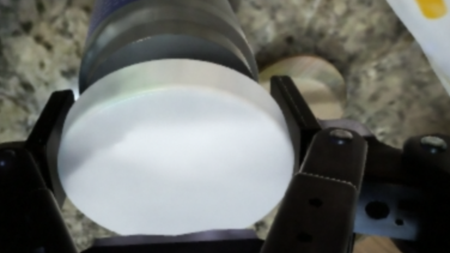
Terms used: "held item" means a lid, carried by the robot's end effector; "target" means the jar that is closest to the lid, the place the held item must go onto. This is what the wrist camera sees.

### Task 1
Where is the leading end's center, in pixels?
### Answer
x=175, y=149
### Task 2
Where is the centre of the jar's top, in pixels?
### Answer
x=172, y=116
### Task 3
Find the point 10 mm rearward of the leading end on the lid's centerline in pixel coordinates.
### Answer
x=175, y=176
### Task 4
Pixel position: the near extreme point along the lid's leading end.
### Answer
x=166, y=57
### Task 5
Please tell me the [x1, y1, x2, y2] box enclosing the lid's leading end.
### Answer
[62, 58, 287, 215]
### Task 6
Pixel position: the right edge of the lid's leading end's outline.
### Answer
x=288, y=143
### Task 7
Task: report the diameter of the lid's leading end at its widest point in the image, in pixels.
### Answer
225 px
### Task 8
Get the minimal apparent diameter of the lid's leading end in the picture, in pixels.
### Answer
158 px
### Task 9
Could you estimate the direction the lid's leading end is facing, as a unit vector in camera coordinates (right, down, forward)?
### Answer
[-0.01, -0.63, 0.78]
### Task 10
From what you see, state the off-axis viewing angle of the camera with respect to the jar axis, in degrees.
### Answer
35°
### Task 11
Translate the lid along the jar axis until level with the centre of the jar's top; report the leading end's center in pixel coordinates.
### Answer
x=172, y=117
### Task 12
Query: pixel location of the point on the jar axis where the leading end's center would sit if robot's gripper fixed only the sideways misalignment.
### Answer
x=174, y=148
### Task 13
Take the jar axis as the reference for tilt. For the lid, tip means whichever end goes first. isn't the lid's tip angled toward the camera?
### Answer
yes
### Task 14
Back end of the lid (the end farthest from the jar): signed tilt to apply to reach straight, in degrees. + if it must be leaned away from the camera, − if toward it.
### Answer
-8°
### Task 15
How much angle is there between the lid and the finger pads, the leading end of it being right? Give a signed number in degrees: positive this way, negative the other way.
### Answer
1
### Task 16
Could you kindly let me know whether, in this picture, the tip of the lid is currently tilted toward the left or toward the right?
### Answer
The tip is tilted toward the right.
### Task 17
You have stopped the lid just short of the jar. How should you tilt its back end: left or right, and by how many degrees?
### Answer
Right, 3°
